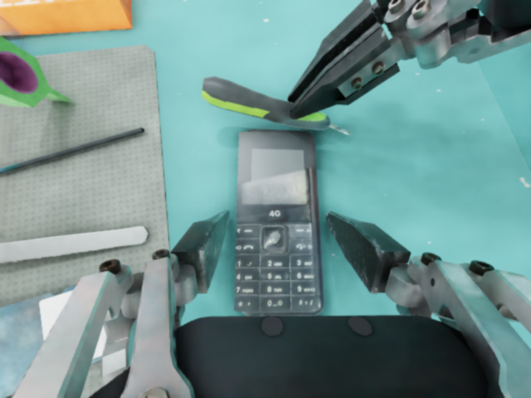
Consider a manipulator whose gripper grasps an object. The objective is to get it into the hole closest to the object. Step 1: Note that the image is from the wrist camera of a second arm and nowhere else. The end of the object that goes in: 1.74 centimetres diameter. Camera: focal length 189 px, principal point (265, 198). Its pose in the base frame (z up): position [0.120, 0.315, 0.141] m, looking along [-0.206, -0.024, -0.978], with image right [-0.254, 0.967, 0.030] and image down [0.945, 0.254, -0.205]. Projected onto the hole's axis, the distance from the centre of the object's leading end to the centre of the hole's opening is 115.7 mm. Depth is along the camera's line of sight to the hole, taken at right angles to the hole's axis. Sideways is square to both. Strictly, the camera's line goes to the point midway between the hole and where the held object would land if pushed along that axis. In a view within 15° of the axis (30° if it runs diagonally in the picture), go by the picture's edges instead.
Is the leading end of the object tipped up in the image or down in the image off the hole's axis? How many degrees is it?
Up, 12 degrees
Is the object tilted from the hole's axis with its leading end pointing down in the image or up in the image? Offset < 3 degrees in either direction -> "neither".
Up
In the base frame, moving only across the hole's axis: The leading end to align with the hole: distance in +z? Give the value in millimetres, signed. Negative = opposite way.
0.4
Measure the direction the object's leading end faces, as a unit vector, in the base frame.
[0.14, -0.96, 0.25]
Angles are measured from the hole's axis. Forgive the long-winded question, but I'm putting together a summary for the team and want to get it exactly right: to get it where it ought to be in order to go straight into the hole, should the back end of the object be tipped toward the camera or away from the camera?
Toward
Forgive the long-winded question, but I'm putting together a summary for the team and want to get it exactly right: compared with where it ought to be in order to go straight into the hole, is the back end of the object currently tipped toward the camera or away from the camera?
Away
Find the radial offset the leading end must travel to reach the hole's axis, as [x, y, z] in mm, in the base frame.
[0.6, 0.1, 0.4]
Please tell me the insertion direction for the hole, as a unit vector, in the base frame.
[0.19, -0.98, 0.00]
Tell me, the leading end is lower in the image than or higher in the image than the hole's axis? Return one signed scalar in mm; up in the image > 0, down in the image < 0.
0.2
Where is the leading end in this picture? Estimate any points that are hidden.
(202, 87)
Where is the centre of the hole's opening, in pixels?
(17, 73)
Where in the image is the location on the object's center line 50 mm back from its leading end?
(275, 109)
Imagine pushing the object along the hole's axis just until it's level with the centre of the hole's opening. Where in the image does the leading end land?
(18, 73)
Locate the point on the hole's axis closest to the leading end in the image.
(201, 87)
